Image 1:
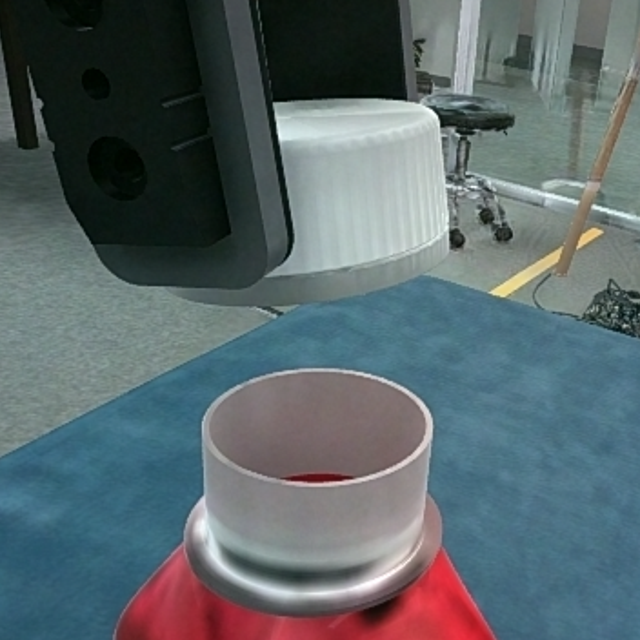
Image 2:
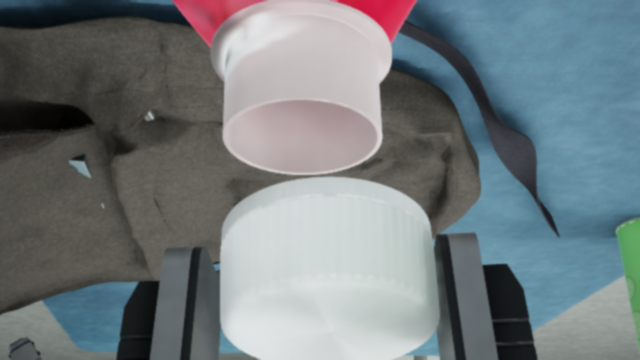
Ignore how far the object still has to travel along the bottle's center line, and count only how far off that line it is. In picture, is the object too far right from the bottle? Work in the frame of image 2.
Yes
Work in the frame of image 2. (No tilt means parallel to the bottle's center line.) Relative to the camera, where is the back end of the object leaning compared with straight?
Toward the camera
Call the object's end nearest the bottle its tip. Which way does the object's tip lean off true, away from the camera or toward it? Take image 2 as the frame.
Away
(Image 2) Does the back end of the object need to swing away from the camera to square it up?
Yes
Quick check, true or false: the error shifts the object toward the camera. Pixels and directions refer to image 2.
True
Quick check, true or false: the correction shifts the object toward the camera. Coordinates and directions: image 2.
False
